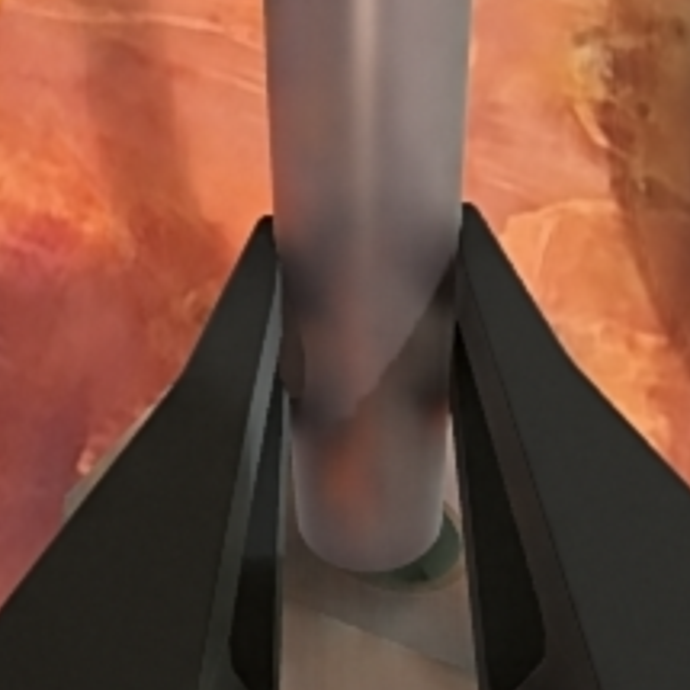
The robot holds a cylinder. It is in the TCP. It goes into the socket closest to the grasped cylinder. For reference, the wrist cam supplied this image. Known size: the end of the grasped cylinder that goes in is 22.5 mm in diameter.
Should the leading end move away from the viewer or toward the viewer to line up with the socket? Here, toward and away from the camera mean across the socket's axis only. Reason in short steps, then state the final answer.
Leading end at (369, 515), socket at (388, 526)
Gap along the axis ≈ 6.1 mm
Pushed straight in, it lands at (358, 542)
Its miss has a component of 25.8 px toward the viewer
Scale that way ≈ 3.84 px/mm
Offset = 25.8 / 3.84 = 6.7 mm
Final answer: away
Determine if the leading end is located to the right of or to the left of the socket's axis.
left
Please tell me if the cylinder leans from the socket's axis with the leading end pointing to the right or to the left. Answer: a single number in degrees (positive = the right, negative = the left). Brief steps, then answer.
Leading end at (369, 515)
50 mm back along its center line: (367, 251)
If it were straight, that would be at (484, 241)
The difference has a component of 98.8 px to the left
At about 7.79 px/mm, that's 98.8 / 7.79 = 12.7 mm
Its tail end leans asin(12.7 / 50) = 15° that way, so its leading end points to the right
Final answer: 15
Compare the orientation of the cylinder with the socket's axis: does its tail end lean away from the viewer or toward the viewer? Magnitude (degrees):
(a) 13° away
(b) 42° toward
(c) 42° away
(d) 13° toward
d
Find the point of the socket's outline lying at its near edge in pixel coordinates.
(368, 574)
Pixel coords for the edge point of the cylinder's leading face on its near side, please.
(349, 570)
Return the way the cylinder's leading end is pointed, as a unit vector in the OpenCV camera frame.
[-0.03, 0.89, 0.45]
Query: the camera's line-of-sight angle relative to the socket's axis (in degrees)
51
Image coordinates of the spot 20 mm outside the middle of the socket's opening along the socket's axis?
(428, 437)
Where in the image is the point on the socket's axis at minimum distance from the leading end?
(399, 500)
